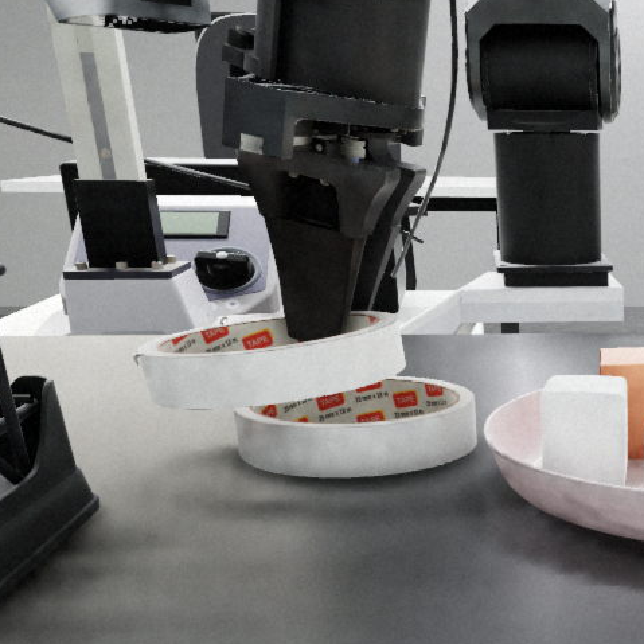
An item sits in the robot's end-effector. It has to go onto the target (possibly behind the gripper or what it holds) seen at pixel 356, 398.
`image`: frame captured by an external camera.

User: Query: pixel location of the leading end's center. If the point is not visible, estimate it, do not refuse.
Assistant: [282, 380]
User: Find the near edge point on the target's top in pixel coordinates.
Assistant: [363, 426]
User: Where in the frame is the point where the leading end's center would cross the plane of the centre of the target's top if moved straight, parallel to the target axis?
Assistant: [285, 404]
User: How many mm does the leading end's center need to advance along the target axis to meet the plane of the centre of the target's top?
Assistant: 9.3 mm
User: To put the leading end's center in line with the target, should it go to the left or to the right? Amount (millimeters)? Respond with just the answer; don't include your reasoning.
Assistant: 26.3 mm right
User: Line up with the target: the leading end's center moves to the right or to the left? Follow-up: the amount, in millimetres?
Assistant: 26.3 mm right
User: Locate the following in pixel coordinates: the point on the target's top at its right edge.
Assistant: [474, 393]
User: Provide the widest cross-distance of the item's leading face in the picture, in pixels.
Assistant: 256
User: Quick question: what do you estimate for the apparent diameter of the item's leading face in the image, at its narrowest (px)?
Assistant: 42
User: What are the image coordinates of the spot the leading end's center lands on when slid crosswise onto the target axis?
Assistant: [354, 374]
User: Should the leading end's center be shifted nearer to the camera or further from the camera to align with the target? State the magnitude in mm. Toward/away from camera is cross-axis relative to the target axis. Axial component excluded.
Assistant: Hard to tell from this view: somewhere between 1.0 mm nearer and 10.0 mm further. A closer look or another angle would help.
